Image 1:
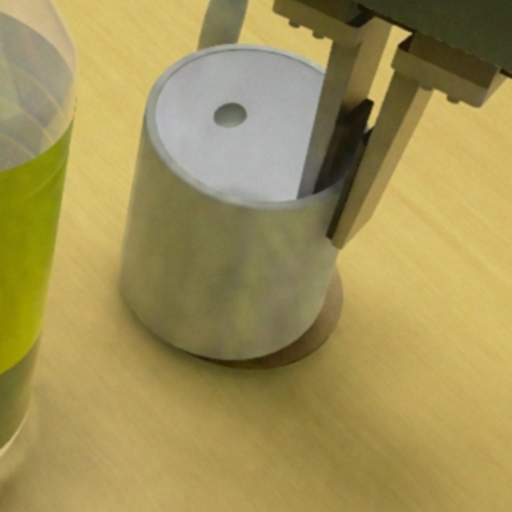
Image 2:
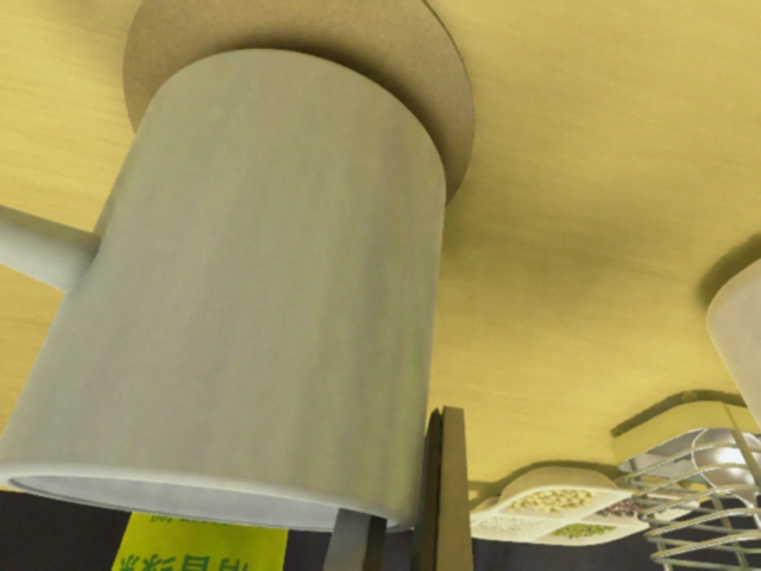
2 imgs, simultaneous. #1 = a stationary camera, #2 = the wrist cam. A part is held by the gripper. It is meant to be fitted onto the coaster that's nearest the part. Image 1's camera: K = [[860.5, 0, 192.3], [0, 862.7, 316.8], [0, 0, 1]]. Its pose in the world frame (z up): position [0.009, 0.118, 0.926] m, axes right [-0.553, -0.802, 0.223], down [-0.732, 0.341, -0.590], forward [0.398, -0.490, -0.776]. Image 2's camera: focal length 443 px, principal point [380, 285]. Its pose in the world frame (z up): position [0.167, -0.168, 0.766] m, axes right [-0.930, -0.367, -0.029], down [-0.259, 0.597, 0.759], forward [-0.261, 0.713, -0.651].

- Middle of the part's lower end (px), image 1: [223, 270]
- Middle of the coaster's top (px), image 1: [234, 269]
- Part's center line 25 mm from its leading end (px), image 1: [231, 235]
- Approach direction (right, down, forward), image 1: [-0.22, 0.59, 0.78]
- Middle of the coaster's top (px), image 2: [304, 145]
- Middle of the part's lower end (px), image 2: [299, 188]
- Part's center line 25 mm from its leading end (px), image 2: [284, 253]
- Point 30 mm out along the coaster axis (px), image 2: [287, 210]
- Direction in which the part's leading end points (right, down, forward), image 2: [0.08, -0.84, 0.54]
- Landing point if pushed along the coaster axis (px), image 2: [303, 175]
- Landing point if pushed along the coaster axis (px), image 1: [219, 281]
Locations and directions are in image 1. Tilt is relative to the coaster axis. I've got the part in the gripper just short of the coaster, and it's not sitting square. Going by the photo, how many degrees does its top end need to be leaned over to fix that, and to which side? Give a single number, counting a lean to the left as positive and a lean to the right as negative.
-5°
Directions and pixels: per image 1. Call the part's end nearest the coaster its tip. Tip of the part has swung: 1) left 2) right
2
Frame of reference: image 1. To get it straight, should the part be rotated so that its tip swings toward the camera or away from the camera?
Toward the camera
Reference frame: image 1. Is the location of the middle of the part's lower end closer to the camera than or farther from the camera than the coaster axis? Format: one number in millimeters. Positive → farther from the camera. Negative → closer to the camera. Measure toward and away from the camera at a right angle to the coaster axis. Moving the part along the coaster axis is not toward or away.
-10
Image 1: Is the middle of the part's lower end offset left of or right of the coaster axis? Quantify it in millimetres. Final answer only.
5 mm left
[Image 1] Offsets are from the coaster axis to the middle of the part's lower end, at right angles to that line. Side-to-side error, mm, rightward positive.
-5 mm
